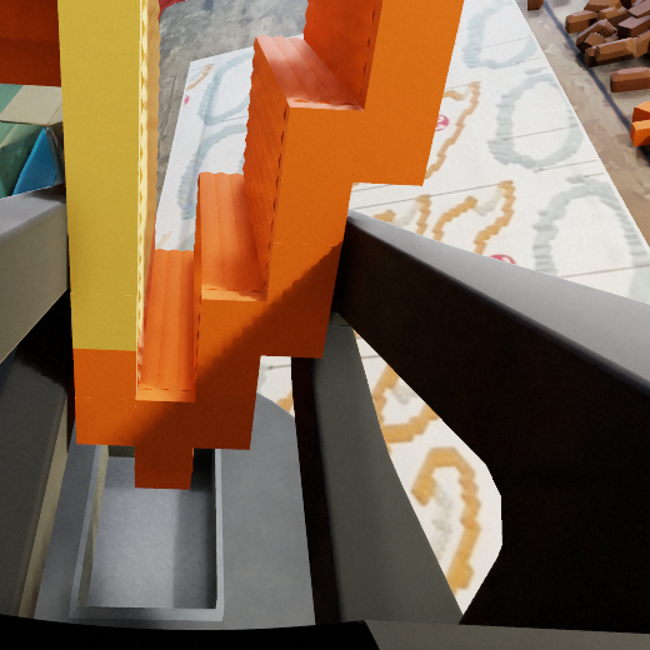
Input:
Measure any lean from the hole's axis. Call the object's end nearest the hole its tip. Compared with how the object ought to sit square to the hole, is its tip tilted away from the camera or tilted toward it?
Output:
Toward it
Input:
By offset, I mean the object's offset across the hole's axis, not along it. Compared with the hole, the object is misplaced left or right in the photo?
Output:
Right
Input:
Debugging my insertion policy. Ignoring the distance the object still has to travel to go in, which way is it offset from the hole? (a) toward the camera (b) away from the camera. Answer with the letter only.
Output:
a
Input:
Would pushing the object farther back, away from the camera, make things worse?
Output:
No
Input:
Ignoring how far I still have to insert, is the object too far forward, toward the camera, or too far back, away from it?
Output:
It's too far forward.
